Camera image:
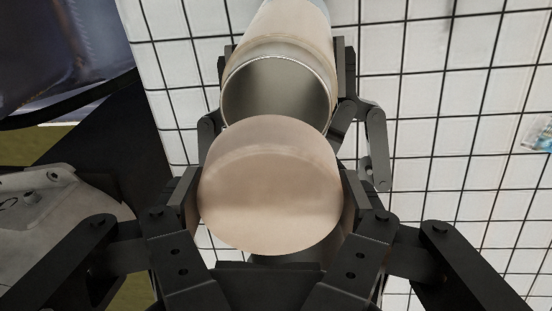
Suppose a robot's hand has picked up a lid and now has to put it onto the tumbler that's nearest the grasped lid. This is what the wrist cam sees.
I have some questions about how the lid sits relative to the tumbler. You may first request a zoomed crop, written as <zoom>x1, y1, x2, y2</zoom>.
<zoom>120, 0, 400, 280</zoom>
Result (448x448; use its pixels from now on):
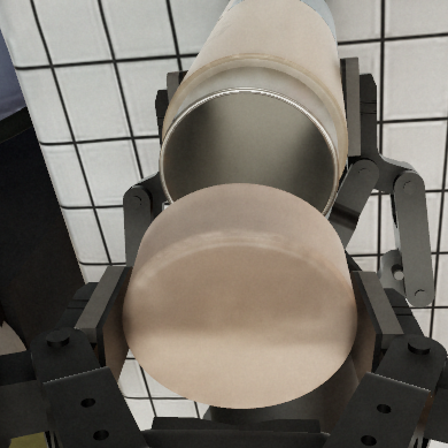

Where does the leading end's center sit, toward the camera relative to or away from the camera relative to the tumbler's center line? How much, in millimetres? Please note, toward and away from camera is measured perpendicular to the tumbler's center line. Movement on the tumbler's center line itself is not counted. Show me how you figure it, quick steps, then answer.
Leading end at [241, 274], tumbler at [247, 176]
Gap along the axis ≈ 18.9 mm
Pushed straight on, it lands at [247, 240]
Its miss has a component of 62.8 px away from the camera
Scale that way ≈ 2.68 px/mm
Offset = 62.8 / 2.68 = 23.4 mm
So: away, 23.4 mm

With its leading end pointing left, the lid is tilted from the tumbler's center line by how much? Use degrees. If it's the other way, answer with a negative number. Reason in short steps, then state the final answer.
Leading end at [241, 274]
20 mm back along its center line: [240, 318]
If it were straight, that would be at [233, 317]
The difference has a component of 6.3 px right
At about 3.61 px/mm, that's 6.3 / 3.61 = 1.7 mm
Its tail end leans asin(1.7 / 20) = 5° that way, so its leading end points left
So: 5
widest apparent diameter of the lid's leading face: 209 px
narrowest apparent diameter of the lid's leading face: 167 px
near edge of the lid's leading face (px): [259, 183]
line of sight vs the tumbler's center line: 27 deg
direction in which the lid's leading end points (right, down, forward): [0.01, -0.57, 0.82]
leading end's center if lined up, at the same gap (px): [241, 207]
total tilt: 5 deg
